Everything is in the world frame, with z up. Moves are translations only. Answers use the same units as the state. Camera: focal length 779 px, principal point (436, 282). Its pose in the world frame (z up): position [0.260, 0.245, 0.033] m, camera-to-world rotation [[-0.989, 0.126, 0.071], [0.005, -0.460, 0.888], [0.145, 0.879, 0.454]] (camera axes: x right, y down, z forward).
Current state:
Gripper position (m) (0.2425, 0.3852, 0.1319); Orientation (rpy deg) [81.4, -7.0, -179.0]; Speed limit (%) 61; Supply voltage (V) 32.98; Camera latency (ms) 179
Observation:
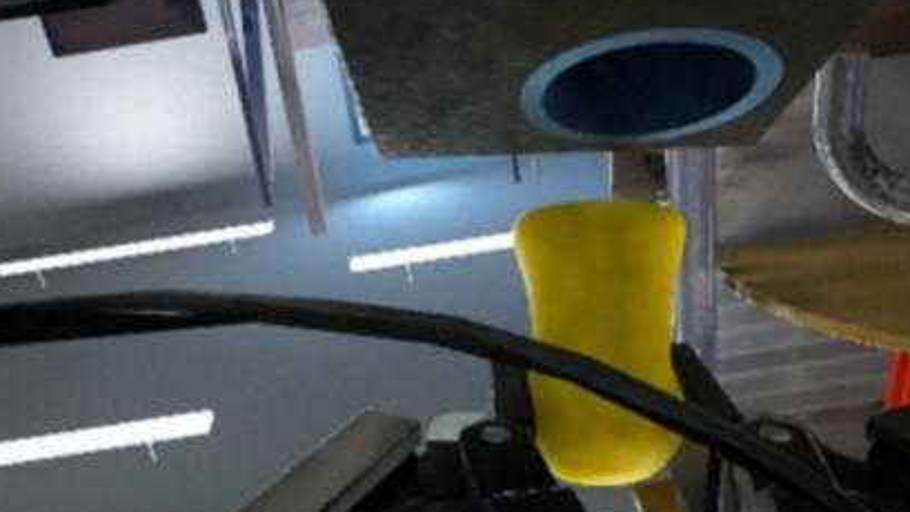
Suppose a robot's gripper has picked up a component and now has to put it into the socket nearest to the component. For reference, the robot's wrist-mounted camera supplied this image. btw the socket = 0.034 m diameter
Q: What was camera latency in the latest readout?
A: 179 ms
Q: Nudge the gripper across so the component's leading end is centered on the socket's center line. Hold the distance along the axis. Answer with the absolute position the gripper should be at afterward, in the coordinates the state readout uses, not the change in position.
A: (0.2370, 0.3617, 0.1129)
